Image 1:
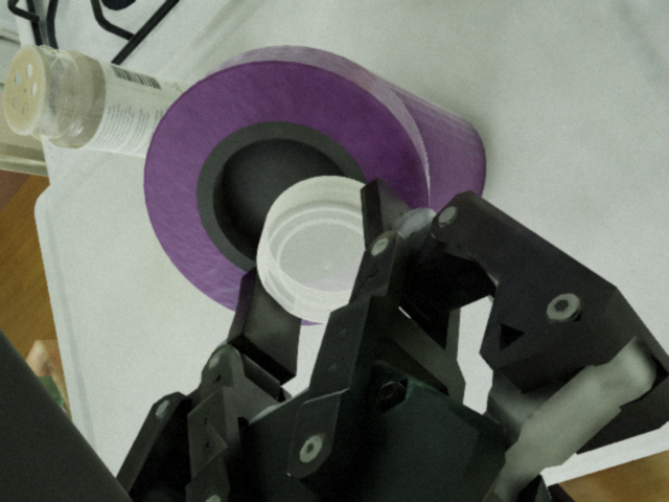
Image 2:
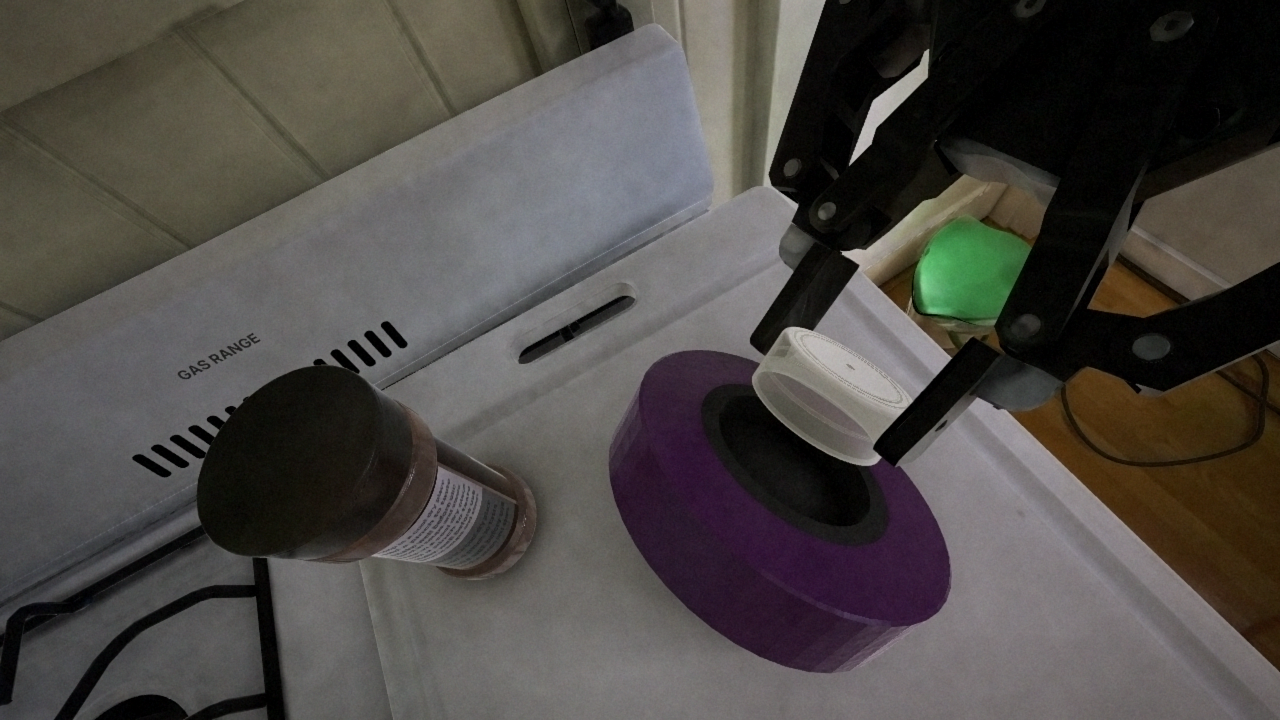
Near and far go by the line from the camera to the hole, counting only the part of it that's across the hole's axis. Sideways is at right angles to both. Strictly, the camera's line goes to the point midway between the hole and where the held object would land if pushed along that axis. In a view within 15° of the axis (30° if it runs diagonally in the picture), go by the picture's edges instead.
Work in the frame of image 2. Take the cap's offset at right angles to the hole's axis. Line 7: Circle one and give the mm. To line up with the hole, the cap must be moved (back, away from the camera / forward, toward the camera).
Forward, toward the camera, 17.9 mm

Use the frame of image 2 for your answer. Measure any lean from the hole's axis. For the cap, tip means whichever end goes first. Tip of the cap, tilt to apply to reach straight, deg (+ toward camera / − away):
-4°

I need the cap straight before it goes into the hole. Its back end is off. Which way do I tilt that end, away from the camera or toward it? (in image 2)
Toward the camera.

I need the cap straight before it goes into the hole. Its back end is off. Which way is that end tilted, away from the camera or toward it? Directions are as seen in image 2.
Away from the camera.
